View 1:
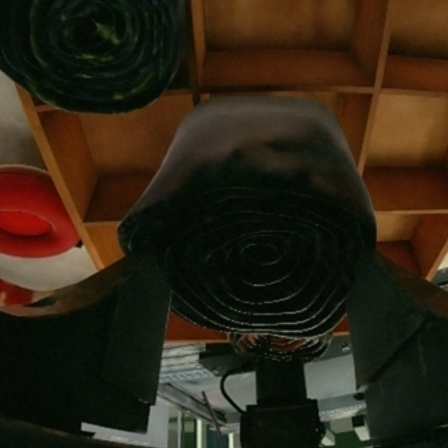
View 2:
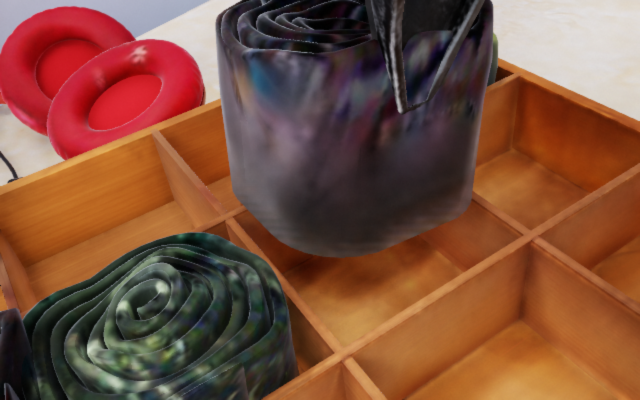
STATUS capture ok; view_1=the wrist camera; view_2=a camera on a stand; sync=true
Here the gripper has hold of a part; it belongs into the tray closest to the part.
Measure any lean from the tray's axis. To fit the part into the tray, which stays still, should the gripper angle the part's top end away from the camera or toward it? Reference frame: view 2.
Angle the top end 7 degrees toward the camera.
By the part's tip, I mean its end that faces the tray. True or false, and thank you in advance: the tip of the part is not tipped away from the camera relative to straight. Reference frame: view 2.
True
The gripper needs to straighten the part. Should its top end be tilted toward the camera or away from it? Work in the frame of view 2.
toward
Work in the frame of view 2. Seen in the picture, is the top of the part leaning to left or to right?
right
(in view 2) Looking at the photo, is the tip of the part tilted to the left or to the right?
To the left.
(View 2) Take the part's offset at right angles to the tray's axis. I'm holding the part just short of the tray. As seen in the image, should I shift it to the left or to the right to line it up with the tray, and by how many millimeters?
To the right, 6.7 mm
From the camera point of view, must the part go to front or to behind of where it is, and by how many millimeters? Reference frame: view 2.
To front, 12.4 mm
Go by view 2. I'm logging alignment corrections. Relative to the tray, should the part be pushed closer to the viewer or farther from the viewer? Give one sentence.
It should be pushed closer to the viewer.
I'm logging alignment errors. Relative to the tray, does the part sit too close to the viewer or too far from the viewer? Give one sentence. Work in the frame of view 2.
It sits too far from the viewer.
